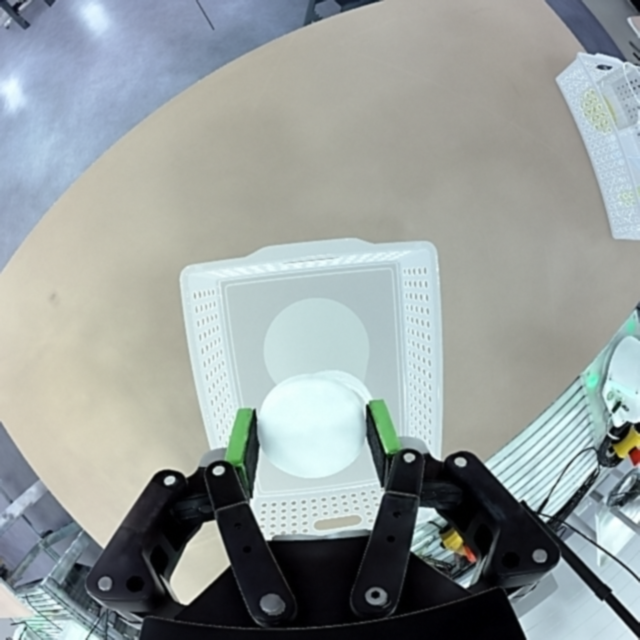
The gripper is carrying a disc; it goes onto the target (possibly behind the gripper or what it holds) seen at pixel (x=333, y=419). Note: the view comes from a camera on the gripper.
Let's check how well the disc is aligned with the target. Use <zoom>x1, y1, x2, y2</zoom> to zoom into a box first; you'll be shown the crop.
<zoom>190, 280, 420, 510</zoom>
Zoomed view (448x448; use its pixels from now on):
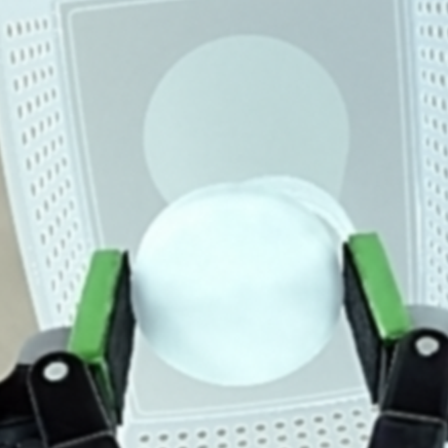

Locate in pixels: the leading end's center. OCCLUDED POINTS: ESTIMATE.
x=236, y=277

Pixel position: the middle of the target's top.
x=279, y=272

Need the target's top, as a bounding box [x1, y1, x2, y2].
[192, 190, 363, 344]

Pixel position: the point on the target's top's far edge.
x=290, y=344

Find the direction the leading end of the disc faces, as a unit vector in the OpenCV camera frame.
[-0.05, -0.13, 0.99]

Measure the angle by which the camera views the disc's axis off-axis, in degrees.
25

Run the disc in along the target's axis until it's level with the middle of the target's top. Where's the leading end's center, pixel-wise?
x=236, y=275

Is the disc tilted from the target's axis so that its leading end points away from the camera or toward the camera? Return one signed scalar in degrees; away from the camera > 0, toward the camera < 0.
0

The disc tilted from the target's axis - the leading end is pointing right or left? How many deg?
1° right

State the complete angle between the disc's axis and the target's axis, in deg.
1
